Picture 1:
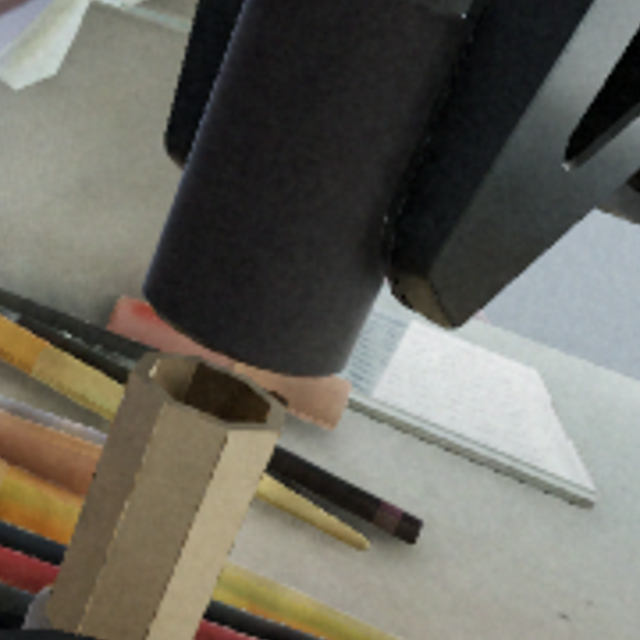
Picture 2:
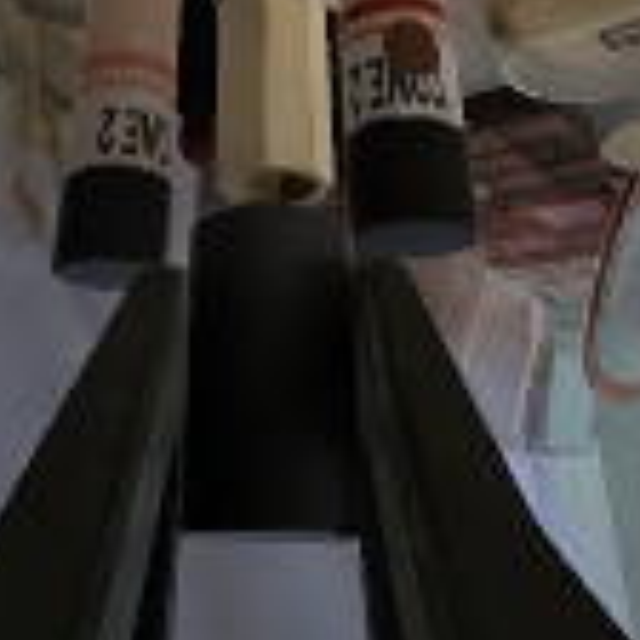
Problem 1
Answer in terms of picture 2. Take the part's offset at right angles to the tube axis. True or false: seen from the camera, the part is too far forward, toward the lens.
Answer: True
